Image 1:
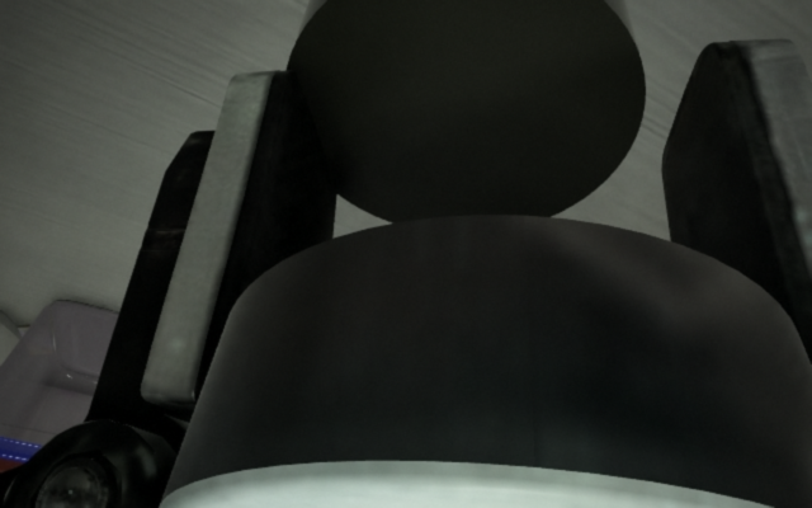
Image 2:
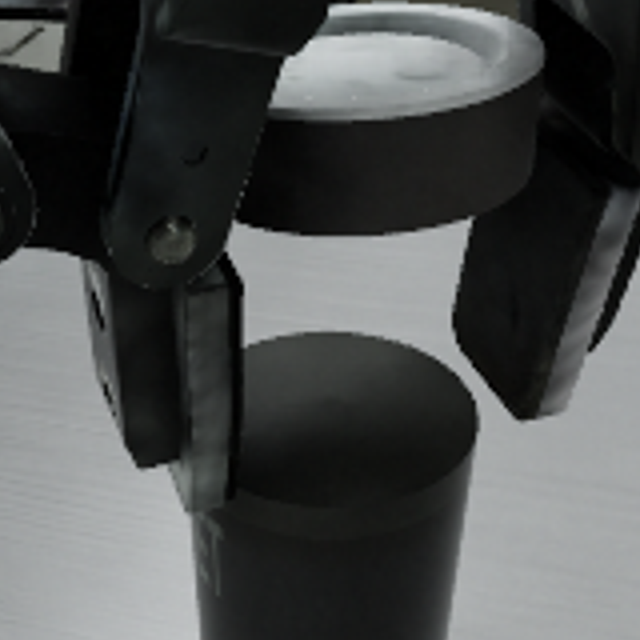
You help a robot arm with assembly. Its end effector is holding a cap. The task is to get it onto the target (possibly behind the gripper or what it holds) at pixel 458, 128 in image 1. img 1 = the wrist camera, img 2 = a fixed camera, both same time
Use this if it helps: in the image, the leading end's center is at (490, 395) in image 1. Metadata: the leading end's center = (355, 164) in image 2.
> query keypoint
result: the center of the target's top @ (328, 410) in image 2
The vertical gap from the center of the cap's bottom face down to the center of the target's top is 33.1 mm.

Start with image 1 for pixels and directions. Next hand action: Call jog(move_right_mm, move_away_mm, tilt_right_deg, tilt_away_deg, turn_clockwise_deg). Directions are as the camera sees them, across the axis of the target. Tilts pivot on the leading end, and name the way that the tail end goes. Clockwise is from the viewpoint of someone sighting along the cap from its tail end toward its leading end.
jog(-3.6, 3.1, 1, 4, 0)
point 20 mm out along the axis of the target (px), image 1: (451, 273)
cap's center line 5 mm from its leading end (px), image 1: (490, 461)
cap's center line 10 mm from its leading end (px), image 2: (356, 77)
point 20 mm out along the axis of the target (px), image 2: (332, 280)
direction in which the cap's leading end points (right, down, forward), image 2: [0.08, 0.78, 0.63]
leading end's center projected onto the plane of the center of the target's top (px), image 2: (344, 393)
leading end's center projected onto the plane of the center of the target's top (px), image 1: (490, 107)
